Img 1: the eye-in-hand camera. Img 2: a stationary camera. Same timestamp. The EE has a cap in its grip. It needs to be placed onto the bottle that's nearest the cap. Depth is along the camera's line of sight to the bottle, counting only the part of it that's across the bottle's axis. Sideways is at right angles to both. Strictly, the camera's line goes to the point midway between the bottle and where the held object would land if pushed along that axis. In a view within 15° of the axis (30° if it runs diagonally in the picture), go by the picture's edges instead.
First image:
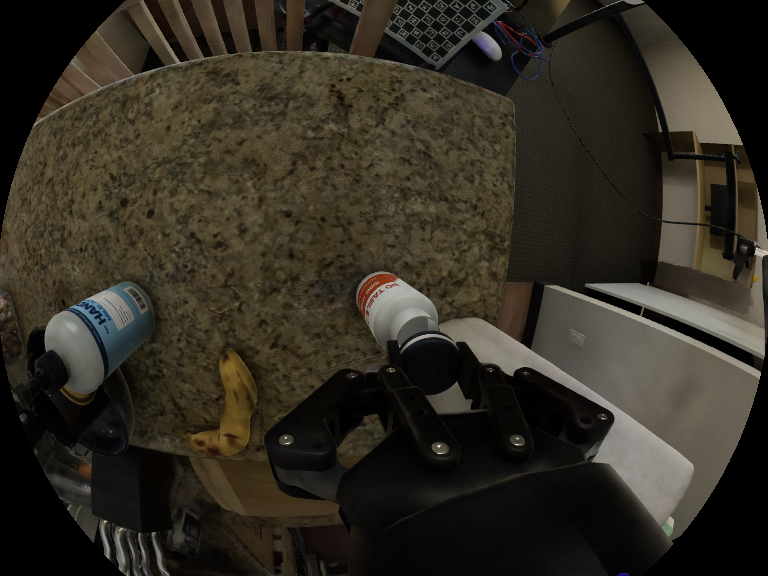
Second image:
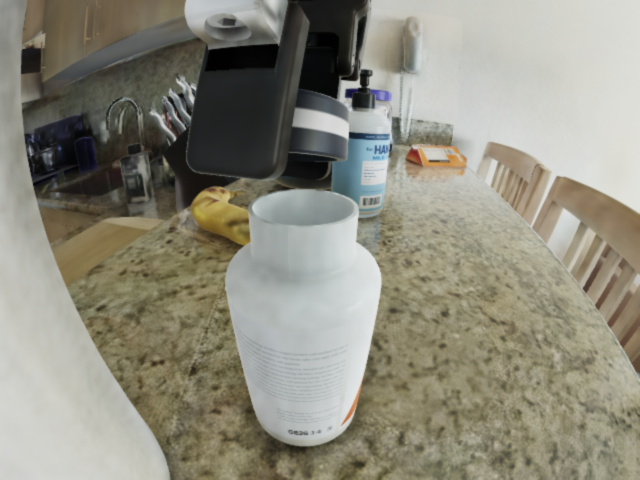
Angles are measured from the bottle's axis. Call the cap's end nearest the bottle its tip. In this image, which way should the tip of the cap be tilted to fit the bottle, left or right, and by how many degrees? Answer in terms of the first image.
Left, 12 degrees
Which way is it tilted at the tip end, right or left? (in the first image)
right
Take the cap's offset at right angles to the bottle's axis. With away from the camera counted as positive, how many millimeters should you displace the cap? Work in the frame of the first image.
-6.8 mm
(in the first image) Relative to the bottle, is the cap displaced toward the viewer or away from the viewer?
Away from the viewer
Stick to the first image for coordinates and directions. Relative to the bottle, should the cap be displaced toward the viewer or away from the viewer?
Toward the viewer
